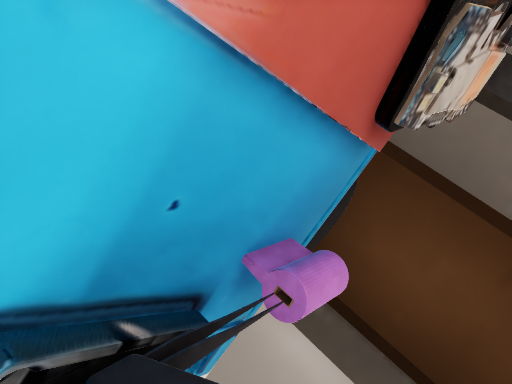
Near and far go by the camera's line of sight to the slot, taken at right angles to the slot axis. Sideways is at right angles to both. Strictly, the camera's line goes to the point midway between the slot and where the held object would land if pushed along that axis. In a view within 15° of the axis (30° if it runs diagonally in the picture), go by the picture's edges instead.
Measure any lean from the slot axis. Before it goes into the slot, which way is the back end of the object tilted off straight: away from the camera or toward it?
The back end is tilted 4.0° away from the camera.

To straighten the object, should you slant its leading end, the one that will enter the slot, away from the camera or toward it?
away

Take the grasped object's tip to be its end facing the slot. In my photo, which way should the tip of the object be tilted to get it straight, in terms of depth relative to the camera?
Away from the camera
